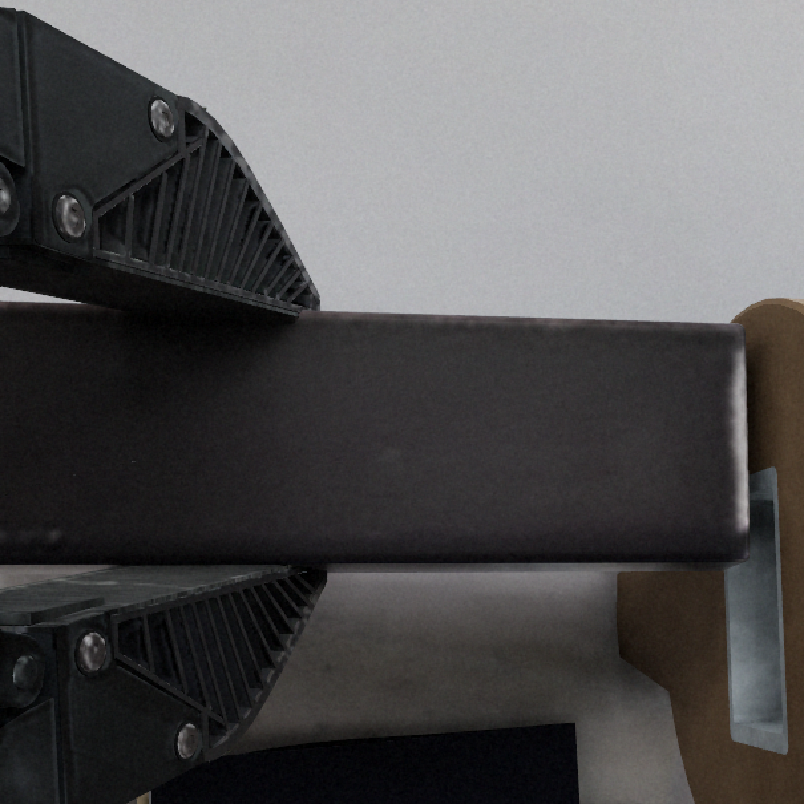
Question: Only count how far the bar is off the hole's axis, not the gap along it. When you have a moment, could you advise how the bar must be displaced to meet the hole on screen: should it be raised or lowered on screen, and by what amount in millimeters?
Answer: Lowered, 28.6 mm
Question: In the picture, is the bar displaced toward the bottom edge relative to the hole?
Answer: No
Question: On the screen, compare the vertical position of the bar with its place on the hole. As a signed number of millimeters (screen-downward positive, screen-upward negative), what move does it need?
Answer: +28.6 mm
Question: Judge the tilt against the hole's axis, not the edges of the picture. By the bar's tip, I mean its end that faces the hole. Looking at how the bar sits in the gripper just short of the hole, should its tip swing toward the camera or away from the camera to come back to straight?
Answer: Its tip should swing 10° away from the camera.
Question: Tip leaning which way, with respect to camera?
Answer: Toward the camera.
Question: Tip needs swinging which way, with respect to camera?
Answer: Away from the camera.
